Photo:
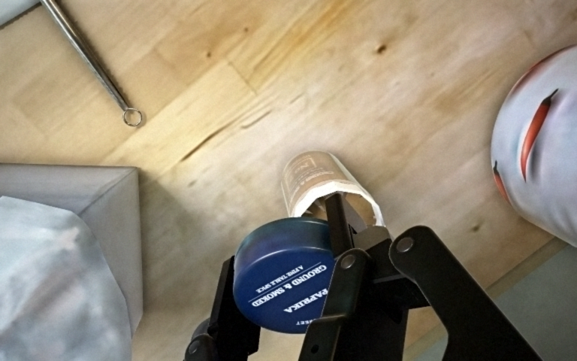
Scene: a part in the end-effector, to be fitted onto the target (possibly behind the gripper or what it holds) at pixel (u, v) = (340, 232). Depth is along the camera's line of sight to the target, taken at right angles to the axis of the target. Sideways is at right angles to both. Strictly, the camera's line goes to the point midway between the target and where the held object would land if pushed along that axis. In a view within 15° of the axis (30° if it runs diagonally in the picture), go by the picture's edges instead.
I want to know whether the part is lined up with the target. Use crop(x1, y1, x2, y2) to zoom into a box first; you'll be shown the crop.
crop(150, 41, 470, 361)
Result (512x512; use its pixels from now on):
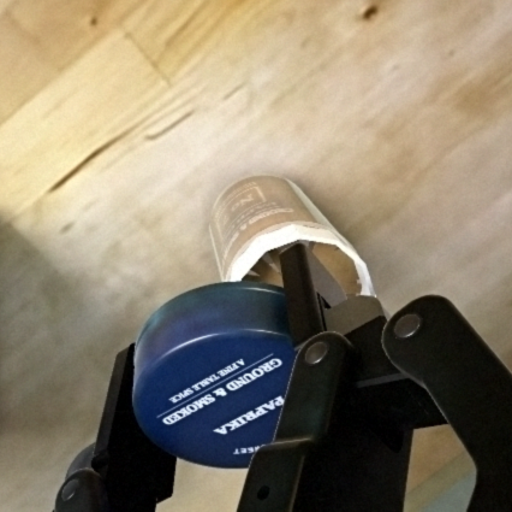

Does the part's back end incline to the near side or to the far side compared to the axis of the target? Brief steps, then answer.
Leading end at [236, 356]
10 mm back along its center line: [238, 387]
If it were straight, that would be at [240, 374]
The difference has a component of 13.2 px to the far side
At about 3.78 px/mm, that's 13.2 / 3.78 = 3.5 mm
Its back end leans asin(3.5 / 10) = 20° that way, so its leading end points to the near side
=> Far side

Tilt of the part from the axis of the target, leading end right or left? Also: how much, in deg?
11° right

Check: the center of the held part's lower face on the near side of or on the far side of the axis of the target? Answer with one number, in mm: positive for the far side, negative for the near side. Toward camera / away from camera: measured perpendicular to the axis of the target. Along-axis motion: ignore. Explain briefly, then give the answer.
Leading end at [236, 356], target at [303, 305]
Gap along the axis ≈ 38.7 mm
Pushed straight on, it lands at [223, 303]
Its miss has a component of 31.1 px to the near side
Scale that way ≈ 3.05 px/mm
Offset = 31.1 / 3.05 = 10.2 mm
=> -10.2
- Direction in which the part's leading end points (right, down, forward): [-0.03, -0.60, 0.80]
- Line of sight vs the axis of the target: 23°
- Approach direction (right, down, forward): [-0.08, -0.24, 0.97]
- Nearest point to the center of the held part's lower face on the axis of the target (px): [332, 358]
